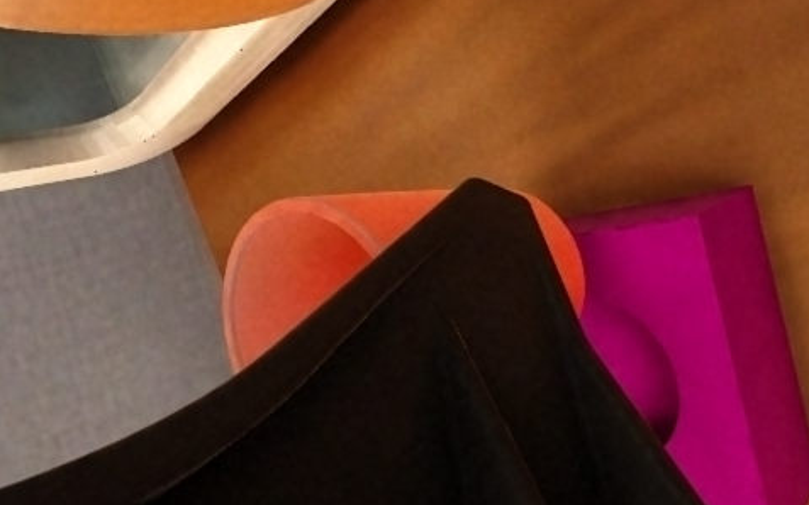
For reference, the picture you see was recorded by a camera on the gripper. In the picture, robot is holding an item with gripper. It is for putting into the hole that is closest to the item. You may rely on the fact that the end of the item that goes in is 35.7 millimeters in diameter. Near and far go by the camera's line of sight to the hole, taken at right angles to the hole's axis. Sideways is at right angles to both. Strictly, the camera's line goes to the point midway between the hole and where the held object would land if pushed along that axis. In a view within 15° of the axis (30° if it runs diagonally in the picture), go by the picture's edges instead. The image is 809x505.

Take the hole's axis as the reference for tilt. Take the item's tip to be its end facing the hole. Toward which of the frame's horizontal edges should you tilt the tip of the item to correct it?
Toward the top edge
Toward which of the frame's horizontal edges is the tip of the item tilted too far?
Toward the bottom edge
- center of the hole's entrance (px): x=591, y=381
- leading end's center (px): x=514, y=271
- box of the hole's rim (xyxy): [516, 294, 679, 467]
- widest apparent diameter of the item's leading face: 168 px
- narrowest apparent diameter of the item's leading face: 133 px
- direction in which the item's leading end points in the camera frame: [0.64, -0.16, 0.75]
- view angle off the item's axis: 37.0°
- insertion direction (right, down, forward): [0.63, -0.20, 0.75]
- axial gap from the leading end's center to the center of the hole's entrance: 12.3 mm
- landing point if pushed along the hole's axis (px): x=547, y=256
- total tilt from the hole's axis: 2.3°
